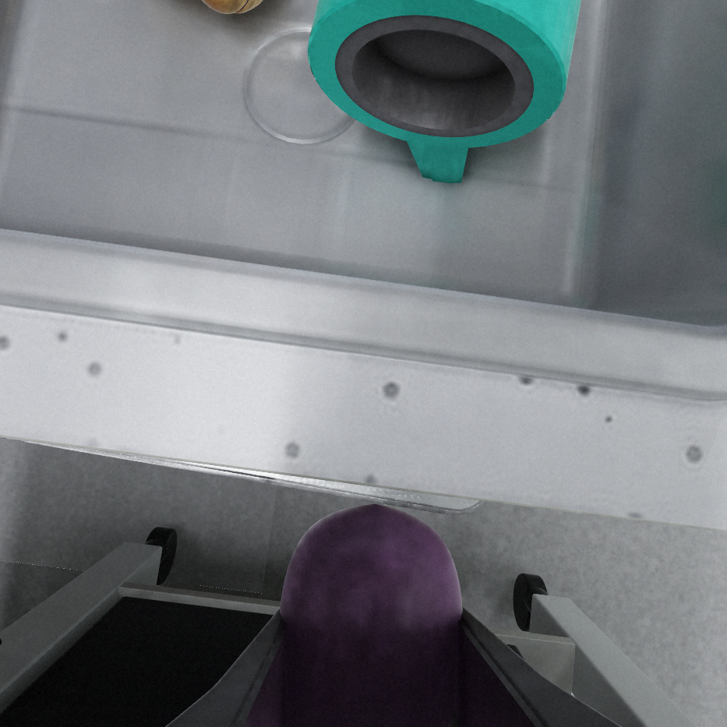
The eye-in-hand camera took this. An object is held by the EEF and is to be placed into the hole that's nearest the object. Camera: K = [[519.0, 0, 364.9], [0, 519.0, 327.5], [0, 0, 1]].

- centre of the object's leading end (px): x=375, y=503
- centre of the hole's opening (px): x=431, y=87
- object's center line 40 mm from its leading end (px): x=367, y=706
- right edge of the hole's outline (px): x=512, y=101
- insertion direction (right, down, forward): [0.20, -0.97, 0.10]
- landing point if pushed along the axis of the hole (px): x=459, y=86
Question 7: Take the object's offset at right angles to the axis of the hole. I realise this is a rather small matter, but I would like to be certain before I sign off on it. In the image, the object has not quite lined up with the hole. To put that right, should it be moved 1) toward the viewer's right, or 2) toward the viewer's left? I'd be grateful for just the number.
2
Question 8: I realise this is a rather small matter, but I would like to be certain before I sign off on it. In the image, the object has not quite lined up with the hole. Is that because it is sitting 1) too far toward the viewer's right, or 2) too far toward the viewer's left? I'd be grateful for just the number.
1
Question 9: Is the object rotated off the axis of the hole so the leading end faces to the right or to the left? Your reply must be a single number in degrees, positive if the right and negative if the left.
-9
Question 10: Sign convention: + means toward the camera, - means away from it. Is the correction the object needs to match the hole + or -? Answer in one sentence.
The correction is -.
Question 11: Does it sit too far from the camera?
No.
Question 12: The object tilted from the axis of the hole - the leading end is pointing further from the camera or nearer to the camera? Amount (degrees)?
further, 2°
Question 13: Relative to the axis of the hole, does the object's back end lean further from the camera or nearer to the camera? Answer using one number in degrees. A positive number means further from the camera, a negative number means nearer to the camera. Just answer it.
-2
